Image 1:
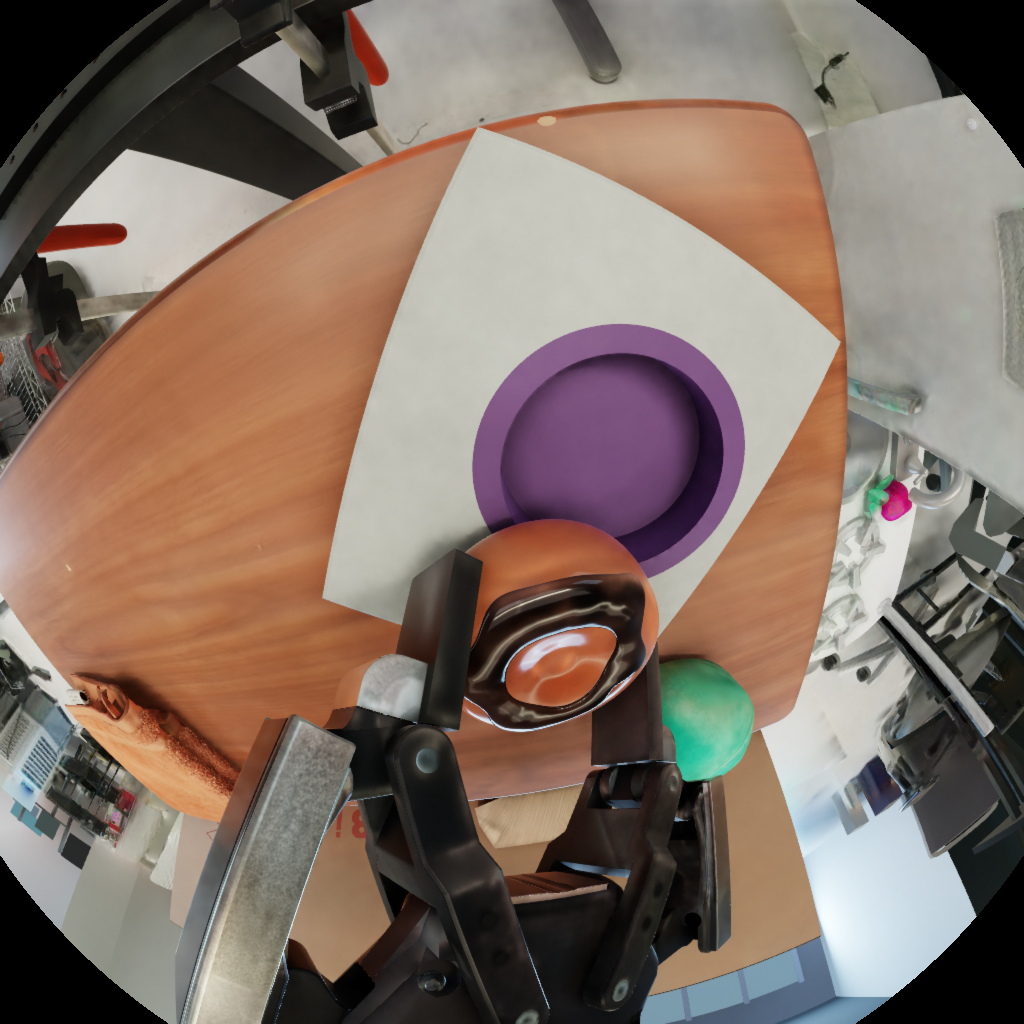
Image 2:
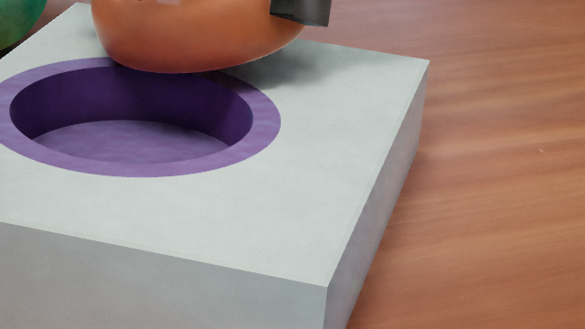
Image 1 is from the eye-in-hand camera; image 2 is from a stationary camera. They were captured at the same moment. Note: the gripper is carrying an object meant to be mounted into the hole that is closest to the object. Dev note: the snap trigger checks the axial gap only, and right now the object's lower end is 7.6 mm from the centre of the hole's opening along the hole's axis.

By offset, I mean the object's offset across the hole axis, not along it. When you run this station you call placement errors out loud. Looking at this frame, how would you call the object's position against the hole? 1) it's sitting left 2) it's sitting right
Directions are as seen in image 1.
1

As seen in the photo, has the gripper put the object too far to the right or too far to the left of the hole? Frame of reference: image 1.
It has put it too far to the left.

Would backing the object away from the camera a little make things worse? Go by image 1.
Yes
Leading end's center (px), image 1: (533, 605)
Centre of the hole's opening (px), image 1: (619, 472)
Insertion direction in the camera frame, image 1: [-0.03, -0.47, 0.88]
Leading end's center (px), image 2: (206, 33)
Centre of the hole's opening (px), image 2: (132, 111)
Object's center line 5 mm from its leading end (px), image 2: (203, 17)
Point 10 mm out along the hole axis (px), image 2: (133, 74)
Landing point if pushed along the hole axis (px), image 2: (205, 58)
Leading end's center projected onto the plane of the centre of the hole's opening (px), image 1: (531, 589)

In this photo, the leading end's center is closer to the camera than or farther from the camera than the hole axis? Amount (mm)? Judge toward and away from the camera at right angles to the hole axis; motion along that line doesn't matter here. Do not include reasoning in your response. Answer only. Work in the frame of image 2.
Farther, 39.5 mm

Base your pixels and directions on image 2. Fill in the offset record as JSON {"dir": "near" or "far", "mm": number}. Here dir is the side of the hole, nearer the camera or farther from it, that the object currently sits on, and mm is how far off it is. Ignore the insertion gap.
{"dir": "far", "mm": 39.5}
